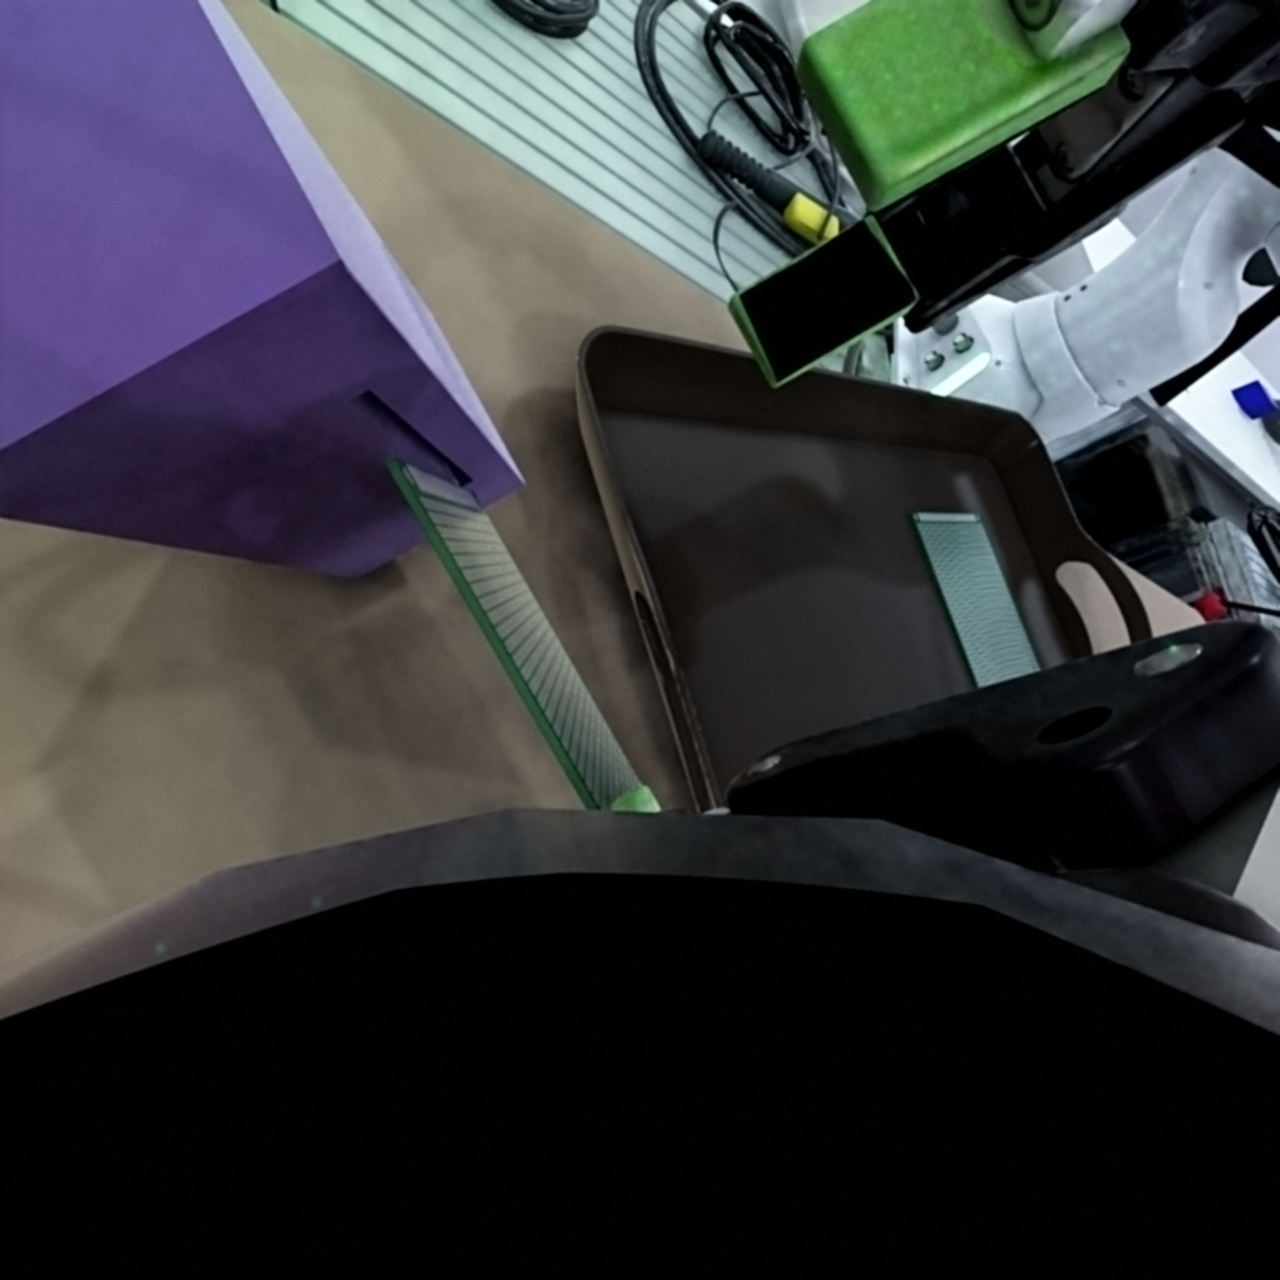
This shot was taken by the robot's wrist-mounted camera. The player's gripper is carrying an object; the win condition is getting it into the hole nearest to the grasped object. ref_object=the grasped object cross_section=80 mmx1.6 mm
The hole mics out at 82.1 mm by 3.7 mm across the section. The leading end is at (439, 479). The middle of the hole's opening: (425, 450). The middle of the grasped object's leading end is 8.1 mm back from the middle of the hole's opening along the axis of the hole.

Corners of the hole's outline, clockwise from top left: (348, 401), (369, 389), (473, 480), (460, 487)
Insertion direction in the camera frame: [-0.48, -0.87, -0.01]
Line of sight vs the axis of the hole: 73.4°
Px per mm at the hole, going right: 5.0
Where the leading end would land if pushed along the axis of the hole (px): (419, 443)
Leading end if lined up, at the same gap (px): (445, 485)
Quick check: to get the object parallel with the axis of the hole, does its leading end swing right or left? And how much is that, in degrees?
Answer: Right, 1.0°
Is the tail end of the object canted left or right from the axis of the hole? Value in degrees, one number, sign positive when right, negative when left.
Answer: 1.0
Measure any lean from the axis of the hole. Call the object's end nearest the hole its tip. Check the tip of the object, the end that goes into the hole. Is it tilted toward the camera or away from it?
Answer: Toward the camera
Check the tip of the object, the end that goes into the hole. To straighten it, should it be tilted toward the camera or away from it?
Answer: Away from it
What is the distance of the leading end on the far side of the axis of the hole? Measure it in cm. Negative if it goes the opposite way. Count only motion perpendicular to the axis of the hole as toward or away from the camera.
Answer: -0.61
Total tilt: 5.7°
